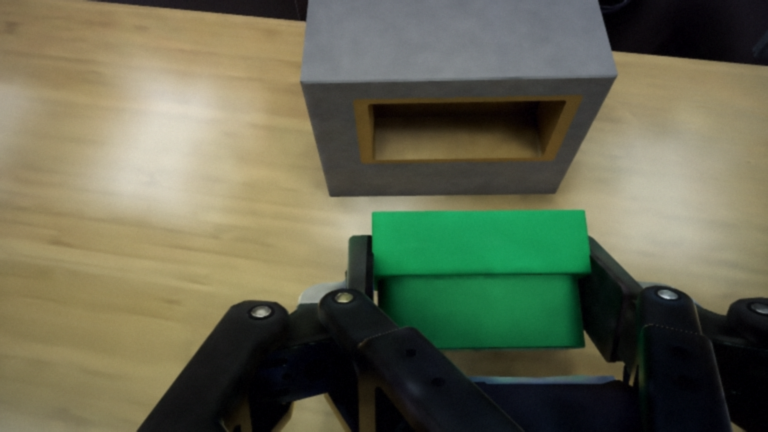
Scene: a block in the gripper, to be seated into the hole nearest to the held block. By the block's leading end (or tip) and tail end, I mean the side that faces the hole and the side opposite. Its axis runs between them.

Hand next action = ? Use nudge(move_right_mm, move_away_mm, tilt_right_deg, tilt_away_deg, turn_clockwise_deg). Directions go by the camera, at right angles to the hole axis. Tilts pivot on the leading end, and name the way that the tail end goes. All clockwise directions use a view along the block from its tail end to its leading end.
nudge(-0.3, 0.0, 1, -11, -3)

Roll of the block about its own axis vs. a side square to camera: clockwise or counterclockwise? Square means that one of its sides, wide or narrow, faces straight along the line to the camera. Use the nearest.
clockwise
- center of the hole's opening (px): (461, 132)
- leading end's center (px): (469, 224)
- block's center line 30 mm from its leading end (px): (475, 319)
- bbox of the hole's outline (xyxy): [367, 100, 566, 160]
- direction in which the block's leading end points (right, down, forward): [-0.01, -0.96, 0.28]
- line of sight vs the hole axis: 53.7°
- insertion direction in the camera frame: [0.00, -0.89, 0.46]
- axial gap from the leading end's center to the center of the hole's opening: 36.4 mm
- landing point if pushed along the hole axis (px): (462, 132)
